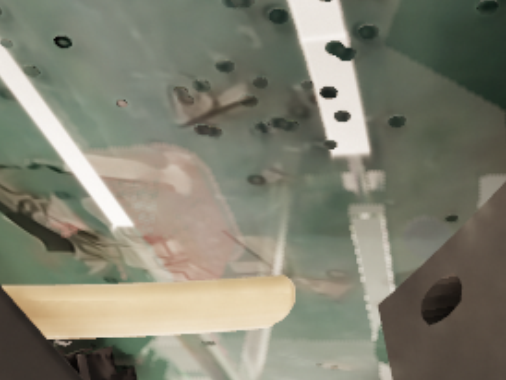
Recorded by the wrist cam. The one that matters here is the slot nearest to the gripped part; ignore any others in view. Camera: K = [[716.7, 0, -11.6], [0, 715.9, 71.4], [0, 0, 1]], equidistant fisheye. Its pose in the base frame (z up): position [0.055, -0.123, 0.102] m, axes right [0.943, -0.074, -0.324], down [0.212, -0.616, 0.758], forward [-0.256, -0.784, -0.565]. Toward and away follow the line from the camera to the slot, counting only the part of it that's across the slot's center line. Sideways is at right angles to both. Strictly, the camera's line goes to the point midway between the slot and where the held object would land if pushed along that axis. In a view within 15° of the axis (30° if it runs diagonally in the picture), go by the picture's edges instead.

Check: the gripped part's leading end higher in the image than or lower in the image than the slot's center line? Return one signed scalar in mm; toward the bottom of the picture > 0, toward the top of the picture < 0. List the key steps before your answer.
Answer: Leading end at [284, 301], slot at [440, 299]
Gap along the axis ≈ 32.5 mm
Pushed straight in, it lands at [446, 280]
Its miss has a component of 18.5 px toward the top of the picture
Scale that way ≈ 5.45 px/mm
Offset = 18.5 / 5.45 = 3.4 mm
Answer: -3.4

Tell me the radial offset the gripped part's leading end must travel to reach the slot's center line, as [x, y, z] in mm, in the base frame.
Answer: [0.7, -3.4, 2.4]

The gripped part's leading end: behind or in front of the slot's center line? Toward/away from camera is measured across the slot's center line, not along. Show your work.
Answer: Leading end at [284, 301], slot at [440, 299]
Gap along the axis ≈ 32.5 mm
Pushed straight in, it lands at [446, 280]
Its miss has a component of 7.0 px toward the viewer
Scale that way ≈ 2.82 px/mm
Offset = 7.0 / 2.82 = 2.5 mm
Answer: In front

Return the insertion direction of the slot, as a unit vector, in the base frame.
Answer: [0.95, -0.02, -0.32]

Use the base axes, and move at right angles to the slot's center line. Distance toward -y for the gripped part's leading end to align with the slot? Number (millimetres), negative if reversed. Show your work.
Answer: Move toward the bottom of the picture ≈ 3.4 mm, along [0.30, -0.30, 0.91]
Move away from the viewer ≈ 2.5 mm, along [-0.11, -0.95, -0.28]
y: 3.4 × -0.3 + 2.5 × -0.95 = -3.4 mm
Answer: 3.4
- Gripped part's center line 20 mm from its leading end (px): [167, 309]
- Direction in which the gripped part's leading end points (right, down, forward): [1.00, -0.02, -0.06]
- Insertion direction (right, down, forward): [1.00, -0.03, -0.05]
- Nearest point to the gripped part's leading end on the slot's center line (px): [280, 322]
